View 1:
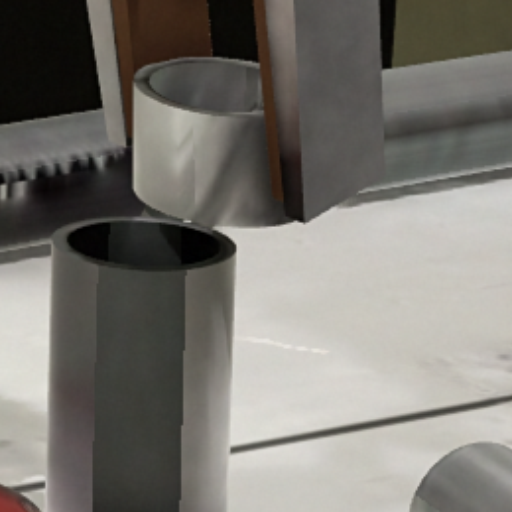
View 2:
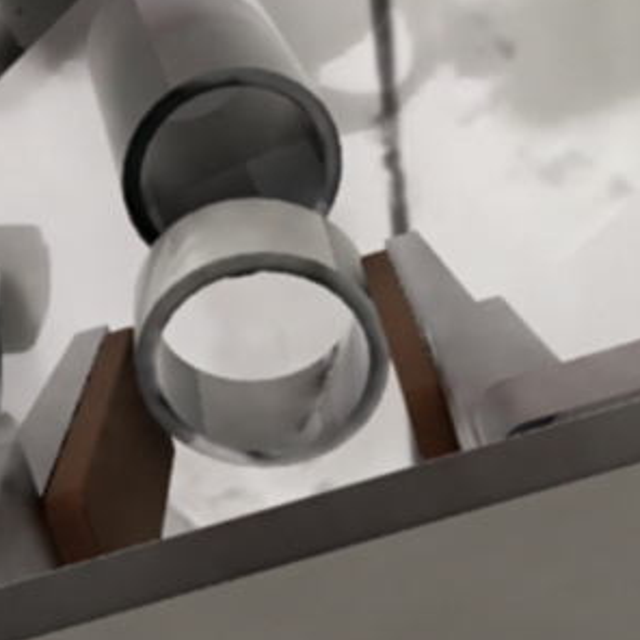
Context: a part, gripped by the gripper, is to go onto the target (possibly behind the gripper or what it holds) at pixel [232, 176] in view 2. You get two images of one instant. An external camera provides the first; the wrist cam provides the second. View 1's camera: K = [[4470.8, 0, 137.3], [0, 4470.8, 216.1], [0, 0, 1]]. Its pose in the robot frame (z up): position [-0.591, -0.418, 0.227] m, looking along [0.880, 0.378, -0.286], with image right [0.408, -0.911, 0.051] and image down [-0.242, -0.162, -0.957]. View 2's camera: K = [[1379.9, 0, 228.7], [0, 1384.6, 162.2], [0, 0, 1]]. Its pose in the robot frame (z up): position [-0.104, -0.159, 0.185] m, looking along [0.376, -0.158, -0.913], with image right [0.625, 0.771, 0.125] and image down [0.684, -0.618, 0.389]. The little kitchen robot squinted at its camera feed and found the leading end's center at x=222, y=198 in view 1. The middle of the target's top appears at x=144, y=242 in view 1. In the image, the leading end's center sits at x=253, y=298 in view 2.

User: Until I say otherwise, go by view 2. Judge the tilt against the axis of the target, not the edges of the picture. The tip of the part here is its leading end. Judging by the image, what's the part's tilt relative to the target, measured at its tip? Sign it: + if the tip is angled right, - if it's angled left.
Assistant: 3°
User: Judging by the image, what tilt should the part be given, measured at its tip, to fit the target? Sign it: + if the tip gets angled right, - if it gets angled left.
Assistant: -3°
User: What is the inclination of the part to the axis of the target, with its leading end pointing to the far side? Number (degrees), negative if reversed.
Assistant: 4
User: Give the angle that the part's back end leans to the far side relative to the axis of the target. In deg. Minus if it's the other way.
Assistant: -4
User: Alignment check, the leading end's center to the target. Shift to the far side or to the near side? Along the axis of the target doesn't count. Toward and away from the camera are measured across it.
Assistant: Near side
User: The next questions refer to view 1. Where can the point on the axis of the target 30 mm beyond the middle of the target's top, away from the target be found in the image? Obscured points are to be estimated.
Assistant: x=155, y=33
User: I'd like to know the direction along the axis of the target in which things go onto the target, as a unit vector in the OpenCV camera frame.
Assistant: [-0.05, 0.96, 0.29]
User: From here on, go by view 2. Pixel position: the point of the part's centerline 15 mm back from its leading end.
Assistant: x=262, y=362
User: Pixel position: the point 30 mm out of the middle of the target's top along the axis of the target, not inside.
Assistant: x=274, y=306
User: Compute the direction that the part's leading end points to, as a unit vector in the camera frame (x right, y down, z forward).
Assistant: [-0.05, -0.35, 0.94]
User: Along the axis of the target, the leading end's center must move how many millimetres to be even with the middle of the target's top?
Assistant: 4.7 mm
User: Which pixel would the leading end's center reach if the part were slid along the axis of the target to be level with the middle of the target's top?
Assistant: x=247, y=278
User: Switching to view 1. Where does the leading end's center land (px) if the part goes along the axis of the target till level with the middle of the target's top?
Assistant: x=220, y=230
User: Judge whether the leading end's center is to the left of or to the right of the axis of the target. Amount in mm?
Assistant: Right, 10.6 mm
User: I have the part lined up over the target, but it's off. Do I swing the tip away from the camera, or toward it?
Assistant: Toward the camera.
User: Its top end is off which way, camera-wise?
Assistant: Toward the camera.
